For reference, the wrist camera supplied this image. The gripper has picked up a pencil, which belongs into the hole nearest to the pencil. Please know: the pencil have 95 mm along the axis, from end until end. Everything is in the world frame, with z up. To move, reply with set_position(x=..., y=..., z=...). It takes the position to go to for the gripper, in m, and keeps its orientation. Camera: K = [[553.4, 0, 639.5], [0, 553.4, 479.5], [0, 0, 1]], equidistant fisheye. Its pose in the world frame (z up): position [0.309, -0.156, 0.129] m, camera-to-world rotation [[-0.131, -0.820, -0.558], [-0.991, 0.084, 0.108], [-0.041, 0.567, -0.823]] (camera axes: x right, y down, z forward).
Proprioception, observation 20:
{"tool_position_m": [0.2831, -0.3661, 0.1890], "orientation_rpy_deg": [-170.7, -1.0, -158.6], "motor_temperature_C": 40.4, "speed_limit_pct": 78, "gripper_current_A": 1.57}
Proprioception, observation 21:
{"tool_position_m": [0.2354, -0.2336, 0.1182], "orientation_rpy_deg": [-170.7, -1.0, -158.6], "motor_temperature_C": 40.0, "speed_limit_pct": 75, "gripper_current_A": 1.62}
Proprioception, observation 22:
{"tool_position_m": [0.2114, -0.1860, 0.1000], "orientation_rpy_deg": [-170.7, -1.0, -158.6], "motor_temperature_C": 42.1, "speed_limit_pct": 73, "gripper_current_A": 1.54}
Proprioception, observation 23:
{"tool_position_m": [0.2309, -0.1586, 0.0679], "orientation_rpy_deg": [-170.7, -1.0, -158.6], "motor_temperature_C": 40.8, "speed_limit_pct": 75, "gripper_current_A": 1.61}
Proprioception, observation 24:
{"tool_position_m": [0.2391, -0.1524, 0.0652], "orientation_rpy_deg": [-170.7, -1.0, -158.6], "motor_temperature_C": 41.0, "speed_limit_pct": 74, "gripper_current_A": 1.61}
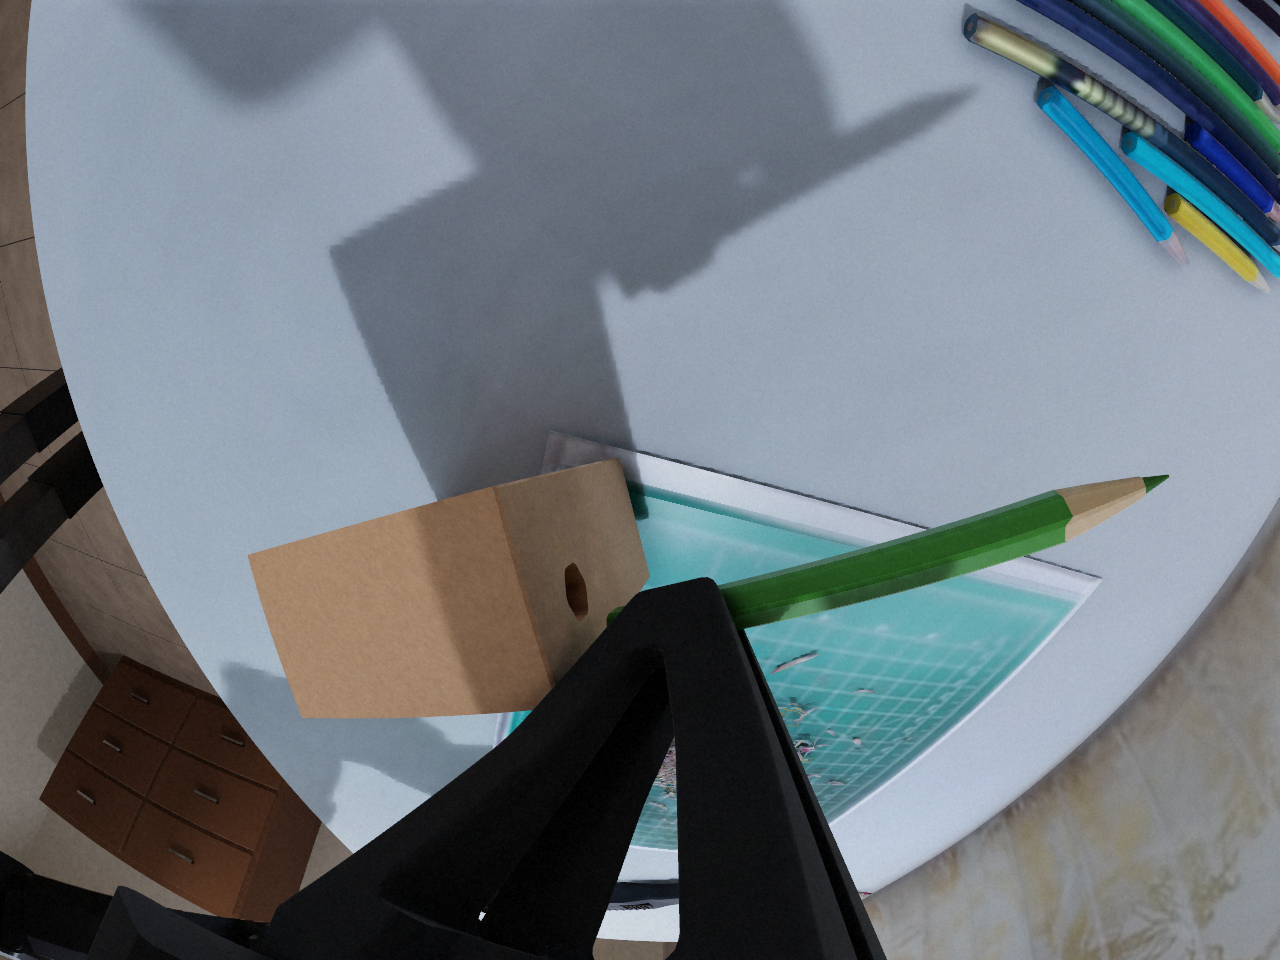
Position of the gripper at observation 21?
[0.2354, -0.2336, 0.1182]
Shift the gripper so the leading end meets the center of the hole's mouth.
set_position(x=0.2448, y=-0.1457, z=0.0607)
